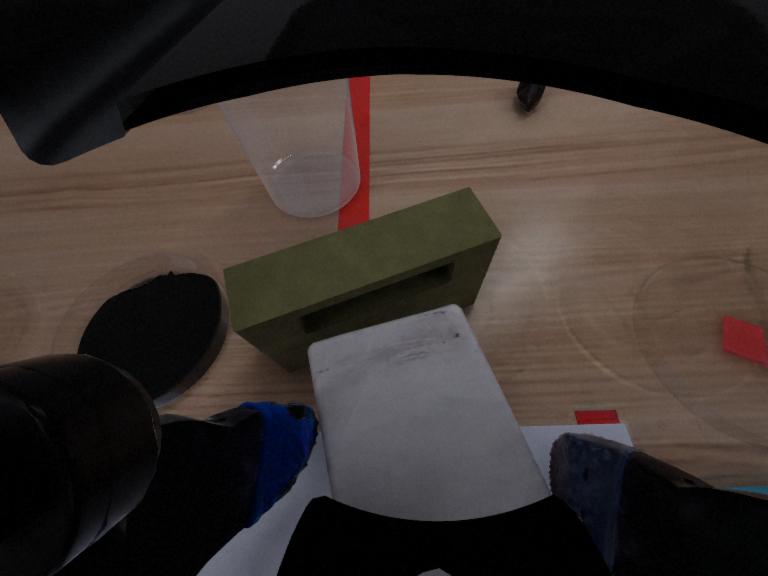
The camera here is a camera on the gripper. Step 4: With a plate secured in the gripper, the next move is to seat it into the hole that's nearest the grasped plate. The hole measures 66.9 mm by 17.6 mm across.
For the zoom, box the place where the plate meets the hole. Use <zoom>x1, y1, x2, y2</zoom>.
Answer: <zoom>180, 156, 600, 576</zoom>
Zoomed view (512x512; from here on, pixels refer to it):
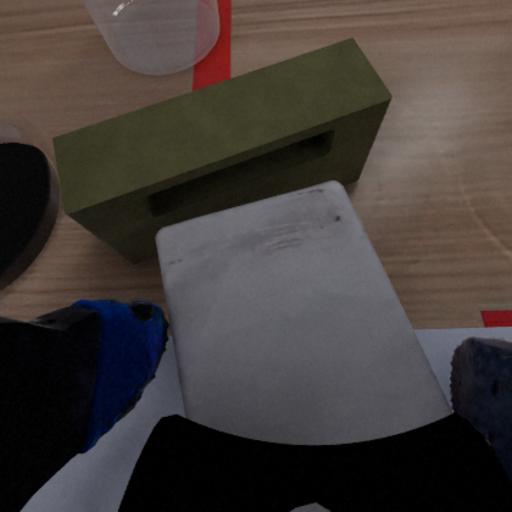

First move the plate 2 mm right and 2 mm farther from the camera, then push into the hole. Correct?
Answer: Not yet. That move goes the wrong way. Tilt the plate's rear end 3° right and 6° farther from the camera, pivoting on its leading end. Turn it 3° counterclockwise, as seen from its rear end. Move the plate 2 mm right and 2 mm closer to the camera. Then slide it straight in.

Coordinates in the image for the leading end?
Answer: (249, 209)

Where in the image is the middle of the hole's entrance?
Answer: (242, 174)

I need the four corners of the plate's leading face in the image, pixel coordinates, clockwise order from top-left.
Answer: (154, 225), (338, 175), (333, 194), (163, 242)

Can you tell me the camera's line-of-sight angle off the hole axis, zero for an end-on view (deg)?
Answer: 64°

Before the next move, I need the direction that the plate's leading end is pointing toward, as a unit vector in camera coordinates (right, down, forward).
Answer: [-0.27, -0.79, 0.55]

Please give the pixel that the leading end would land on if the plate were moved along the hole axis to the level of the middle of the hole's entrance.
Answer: (237, 179)
